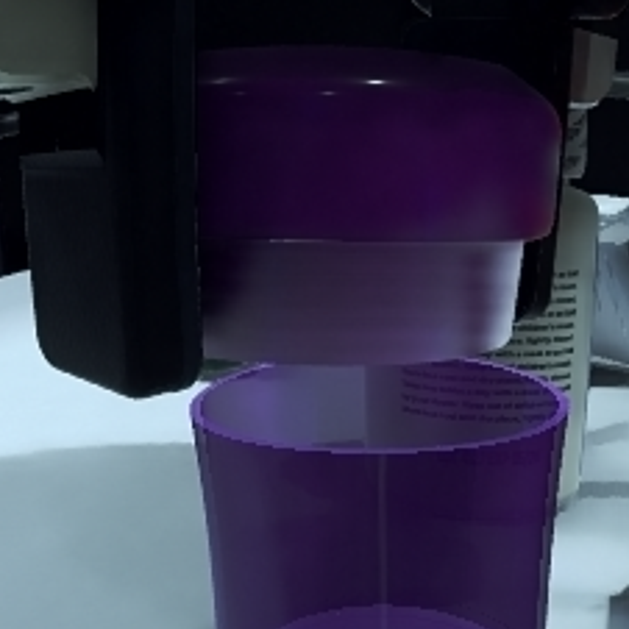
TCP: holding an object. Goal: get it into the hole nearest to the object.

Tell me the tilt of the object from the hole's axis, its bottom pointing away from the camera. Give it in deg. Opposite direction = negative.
2

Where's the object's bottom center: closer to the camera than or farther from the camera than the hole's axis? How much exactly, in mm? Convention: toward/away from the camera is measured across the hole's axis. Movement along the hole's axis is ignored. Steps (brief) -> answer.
Bottom at (323, 317), hole at (379, 392)
Gap along the axis ≈ 10.1 mm
Pushed straight in, it lands at (326, 405)
Its miss has a component of 11.3 px closer to the camera
Scale that way ≈ 2.35 px/mm
Offset = 11.3 / 2.35 = 4.8 mm
So: 4.8 mm closer

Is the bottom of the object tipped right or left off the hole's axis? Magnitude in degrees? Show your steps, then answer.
Bottom at (323, 317)
20 mm back along its center line: (327, 135)
If it were straight, that would be at (316, 135)
The difference has a component of 11.5 px right
At about 10.06 px/mm, that's 11.5 / 10.06 = 1.1 mm
Its rear end leans asin(1.1 / 20) = 3° that way, so its bottom points left
So: 3° left

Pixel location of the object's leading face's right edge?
(509, 327)

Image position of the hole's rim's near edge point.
(386, 449)
